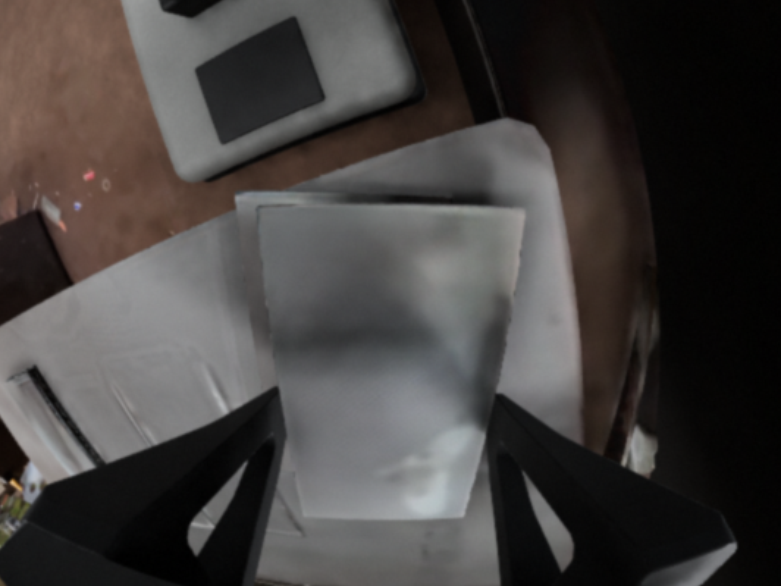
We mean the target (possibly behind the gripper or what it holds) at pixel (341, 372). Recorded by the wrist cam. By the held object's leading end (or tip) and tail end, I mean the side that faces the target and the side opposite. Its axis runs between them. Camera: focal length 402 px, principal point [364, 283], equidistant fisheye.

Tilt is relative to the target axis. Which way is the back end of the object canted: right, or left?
It's canted right.

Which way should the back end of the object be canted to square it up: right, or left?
It should be canted left.

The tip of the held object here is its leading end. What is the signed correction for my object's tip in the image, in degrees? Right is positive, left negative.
10°

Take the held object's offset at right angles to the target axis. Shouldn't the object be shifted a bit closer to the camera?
No

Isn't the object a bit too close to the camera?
Yes

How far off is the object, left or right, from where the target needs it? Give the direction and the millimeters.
16.3 mm right
